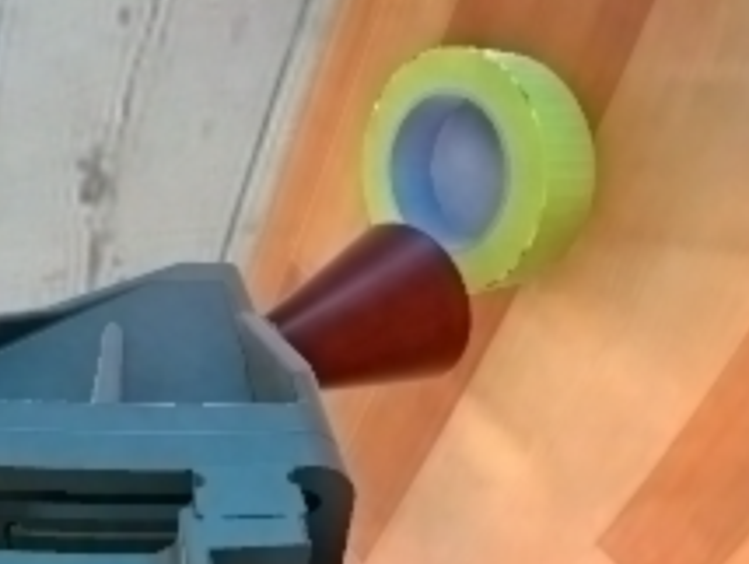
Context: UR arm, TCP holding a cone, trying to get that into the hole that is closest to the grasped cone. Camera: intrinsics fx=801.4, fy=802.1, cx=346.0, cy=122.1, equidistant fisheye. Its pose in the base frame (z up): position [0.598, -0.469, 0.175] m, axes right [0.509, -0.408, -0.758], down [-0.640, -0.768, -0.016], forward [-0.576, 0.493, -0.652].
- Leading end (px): (406, 301)
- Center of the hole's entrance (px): (443, 171)
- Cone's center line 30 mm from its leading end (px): (313, 341)
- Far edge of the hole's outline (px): (390, 181)
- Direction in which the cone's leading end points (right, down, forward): [0.69, -0.12, 0.71]
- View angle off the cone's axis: 44°
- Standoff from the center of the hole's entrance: 22.4 mm
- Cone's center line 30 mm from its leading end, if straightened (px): (304, 320)
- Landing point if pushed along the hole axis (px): (468, 289)
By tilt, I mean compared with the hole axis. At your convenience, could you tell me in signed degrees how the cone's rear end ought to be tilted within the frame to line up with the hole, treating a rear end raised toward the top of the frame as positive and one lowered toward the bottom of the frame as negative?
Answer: +9°
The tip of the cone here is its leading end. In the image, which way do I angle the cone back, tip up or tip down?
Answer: Tip down
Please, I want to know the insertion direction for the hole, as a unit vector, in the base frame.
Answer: [0.00, 0.00, -1.00]
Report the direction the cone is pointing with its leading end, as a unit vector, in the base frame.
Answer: [0.02, 0.16, -0.99]
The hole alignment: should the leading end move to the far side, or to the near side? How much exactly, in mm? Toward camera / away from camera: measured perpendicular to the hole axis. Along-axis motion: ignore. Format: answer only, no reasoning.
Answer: Far side, 3.9 mm
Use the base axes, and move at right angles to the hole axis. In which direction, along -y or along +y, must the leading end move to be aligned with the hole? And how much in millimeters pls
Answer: +y, 28.8 mm
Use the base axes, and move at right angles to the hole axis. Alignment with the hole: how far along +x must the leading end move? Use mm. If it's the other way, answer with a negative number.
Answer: 11.7
